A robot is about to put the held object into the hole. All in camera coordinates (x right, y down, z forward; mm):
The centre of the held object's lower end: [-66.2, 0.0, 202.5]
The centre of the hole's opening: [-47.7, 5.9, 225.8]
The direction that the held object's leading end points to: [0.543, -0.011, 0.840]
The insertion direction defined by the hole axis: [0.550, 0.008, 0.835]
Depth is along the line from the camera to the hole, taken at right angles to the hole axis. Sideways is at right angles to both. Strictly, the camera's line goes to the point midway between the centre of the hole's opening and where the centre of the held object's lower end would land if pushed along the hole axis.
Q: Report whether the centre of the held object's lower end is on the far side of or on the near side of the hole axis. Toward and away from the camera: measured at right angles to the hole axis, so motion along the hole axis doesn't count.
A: far side
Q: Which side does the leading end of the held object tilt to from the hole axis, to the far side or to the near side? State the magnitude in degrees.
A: 0°
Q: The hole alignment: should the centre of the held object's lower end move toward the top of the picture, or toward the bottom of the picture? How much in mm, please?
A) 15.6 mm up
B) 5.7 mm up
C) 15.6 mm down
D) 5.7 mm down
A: D
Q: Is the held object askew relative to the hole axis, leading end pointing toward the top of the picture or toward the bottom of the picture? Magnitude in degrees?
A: 1° up
